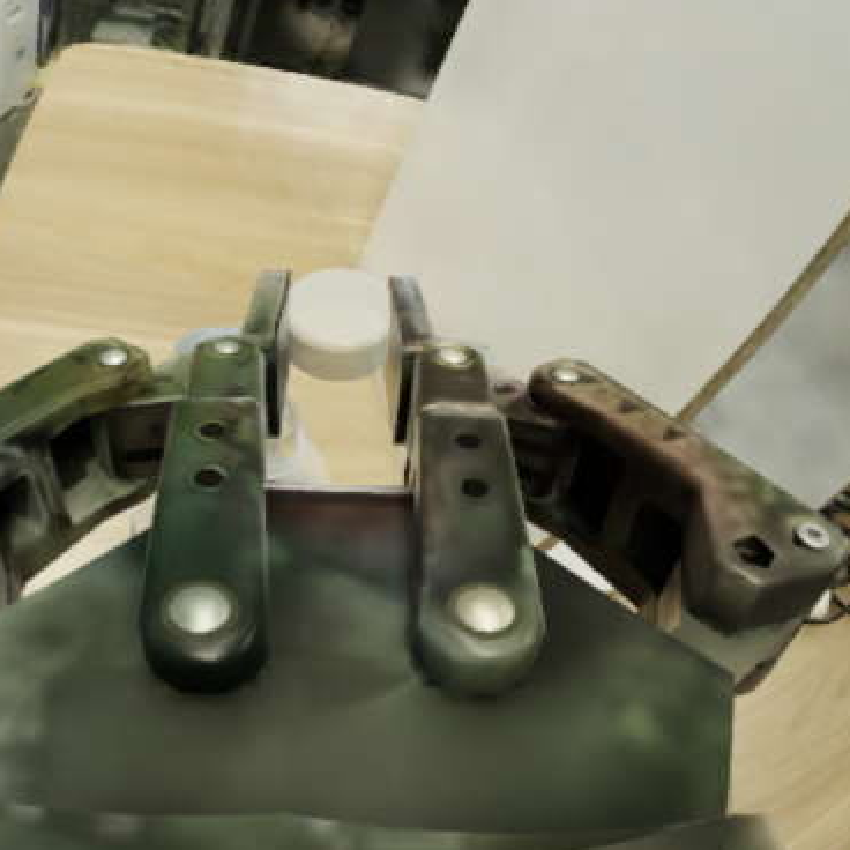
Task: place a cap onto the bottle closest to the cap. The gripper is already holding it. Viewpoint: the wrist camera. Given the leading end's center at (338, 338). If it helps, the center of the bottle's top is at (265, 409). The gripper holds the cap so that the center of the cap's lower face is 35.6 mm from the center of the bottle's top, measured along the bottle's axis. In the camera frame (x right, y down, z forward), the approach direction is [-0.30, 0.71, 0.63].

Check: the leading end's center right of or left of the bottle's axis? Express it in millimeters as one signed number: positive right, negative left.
10.1

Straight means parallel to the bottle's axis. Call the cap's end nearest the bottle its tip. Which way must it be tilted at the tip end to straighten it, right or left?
left

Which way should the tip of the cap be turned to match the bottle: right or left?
Left

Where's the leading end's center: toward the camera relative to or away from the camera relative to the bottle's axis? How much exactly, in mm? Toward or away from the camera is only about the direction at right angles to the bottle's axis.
Toward, 0.9 mm

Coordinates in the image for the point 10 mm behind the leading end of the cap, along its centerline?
(339, 308)

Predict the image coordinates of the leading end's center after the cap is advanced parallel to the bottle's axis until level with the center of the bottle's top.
(299, 426)

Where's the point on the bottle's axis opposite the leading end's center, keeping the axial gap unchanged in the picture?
(298, 319)
